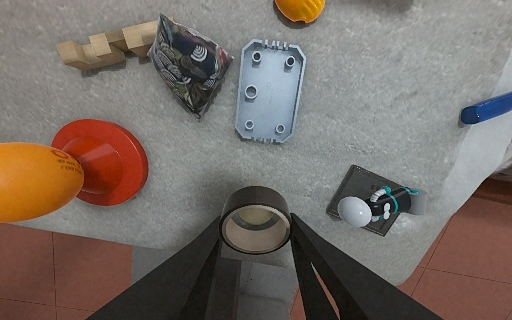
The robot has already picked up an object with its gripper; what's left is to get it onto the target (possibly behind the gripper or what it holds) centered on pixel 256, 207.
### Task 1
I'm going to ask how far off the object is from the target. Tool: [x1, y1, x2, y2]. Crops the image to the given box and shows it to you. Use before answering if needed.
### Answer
[210, 180, 320, 290]
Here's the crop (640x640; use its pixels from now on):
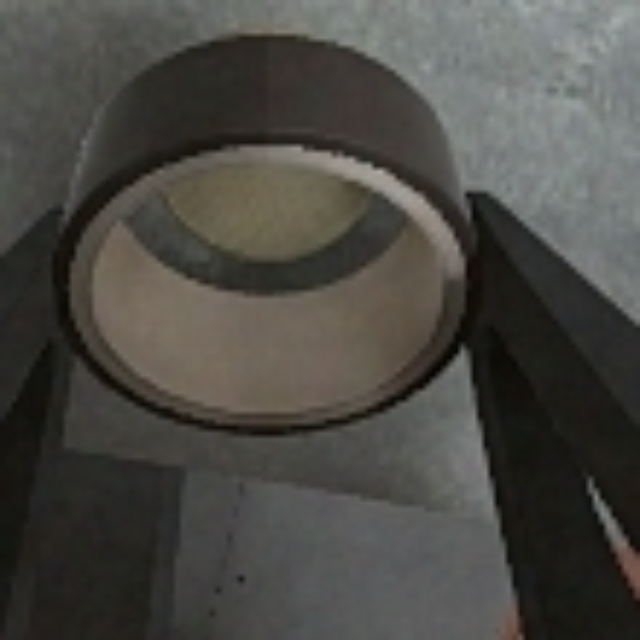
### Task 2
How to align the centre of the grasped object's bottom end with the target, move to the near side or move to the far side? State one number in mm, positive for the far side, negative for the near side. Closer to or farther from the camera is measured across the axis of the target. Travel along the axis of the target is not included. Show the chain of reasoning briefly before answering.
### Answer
Leading end at [267, 187], target at [268, 161]
Gap along the axis ≈ 7.6 mm
Pushed straight on, it lands at [266, 158]
Its miss has a component of 3.3 px to the near side
Scale that way ≈ 6.62 px/mm
Offset = 3.3 / 6.62 = 0.5 mm
So: 0.5
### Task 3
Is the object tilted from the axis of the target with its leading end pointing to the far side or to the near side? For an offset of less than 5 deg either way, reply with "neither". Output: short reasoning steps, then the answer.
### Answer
If it were straight, the object would be seen about 31° from end-on
It's seen about 45° from end-on
Its tail end leans 45 - 31 = 14° to the far side, so its leading end points to the near side
So: near side
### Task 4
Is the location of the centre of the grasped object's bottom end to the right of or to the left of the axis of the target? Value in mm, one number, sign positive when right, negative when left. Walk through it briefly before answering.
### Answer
Leading end at [267, 187], target at [268, 161]
Gap along the axis ≈ 7.6 mm
Pushed straight on, it lands at [266, 158]
Its miss has a component of 1.7 px left
Scale that way ≈ 7.21 px/mm
Offset = 1.7 / 7.21 = 0.2 mm
So: -0.2
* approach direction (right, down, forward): [-0.02, -0.19, 0.98]
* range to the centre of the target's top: 12.6 cm
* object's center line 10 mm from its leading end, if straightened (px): [268, 233]
